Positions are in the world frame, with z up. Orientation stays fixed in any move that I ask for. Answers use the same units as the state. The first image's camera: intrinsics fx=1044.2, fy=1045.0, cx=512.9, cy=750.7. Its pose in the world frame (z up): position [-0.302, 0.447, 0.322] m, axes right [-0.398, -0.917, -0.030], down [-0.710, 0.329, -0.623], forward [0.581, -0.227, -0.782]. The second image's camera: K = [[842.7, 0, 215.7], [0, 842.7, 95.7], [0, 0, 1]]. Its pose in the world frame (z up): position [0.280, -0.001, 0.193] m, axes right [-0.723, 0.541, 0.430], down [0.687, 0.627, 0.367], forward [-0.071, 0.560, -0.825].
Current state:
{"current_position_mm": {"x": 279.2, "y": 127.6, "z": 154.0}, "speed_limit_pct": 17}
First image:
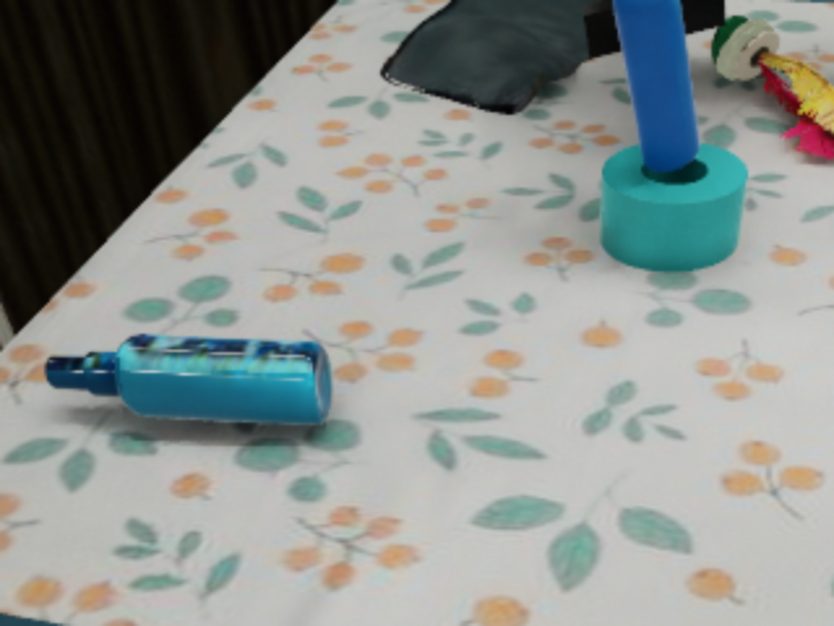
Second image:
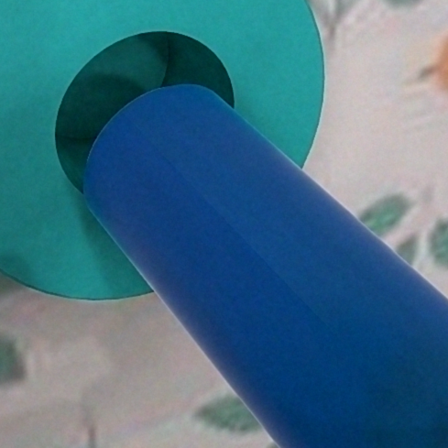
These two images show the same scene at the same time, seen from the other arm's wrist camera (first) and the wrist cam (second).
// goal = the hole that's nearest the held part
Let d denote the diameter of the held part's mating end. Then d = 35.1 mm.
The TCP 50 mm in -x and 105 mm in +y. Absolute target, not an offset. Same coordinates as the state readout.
{"x": 229.2, "y": 232.6, "z": 154.0}
